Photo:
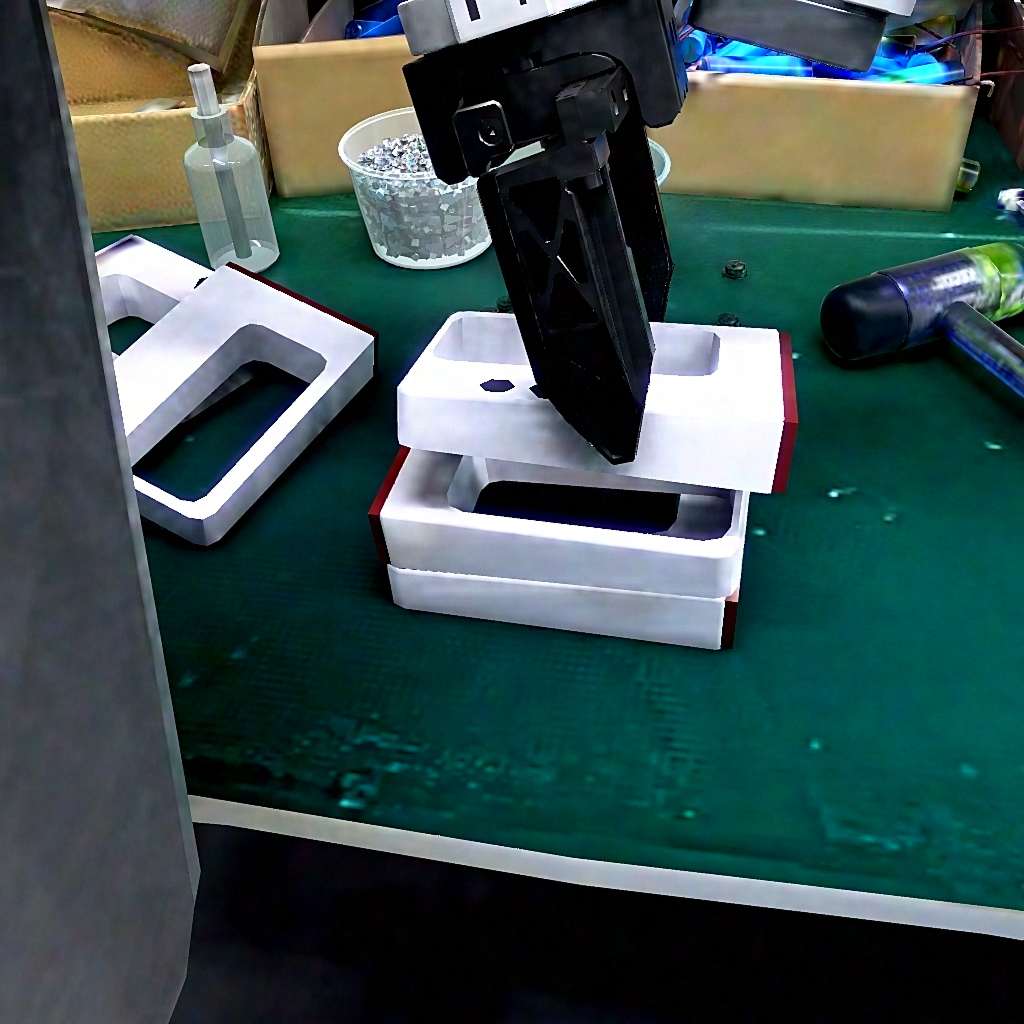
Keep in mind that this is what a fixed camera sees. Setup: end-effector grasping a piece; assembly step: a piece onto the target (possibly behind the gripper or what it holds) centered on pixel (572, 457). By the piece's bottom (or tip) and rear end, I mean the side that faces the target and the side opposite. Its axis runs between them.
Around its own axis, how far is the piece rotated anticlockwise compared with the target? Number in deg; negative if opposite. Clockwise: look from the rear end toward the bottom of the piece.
3
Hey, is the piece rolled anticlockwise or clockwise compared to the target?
anticlockwise
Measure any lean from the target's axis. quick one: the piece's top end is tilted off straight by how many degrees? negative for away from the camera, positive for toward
-13°
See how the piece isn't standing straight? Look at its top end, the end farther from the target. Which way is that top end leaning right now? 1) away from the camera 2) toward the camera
1
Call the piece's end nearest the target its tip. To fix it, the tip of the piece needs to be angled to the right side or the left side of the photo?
It needs to be angled to the right side.
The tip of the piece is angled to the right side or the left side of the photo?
It is angled to the left side.
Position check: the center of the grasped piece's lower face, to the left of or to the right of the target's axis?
right
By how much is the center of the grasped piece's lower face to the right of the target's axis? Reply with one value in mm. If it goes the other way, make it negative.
8
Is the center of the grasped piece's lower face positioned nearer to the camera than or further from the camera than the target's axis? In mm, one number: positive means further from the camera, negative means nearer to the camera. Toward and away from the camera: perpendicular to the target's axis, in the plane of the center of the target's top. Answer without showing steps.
2
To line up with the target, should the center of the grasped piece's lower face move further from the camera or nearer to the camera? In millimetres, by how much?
nearer, 2 mm
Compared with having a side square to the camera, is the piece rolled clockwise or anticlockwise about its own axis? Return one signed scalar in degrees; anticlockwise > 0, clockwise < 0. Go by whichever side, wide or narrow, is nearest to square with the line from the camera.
-5
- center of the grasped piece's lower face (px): x=598, y=418
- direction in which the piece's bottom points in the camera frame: [-0.05, 0.87, 0.49]
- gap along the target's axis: 12 mm
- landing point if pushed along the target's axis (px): x=598, y=452
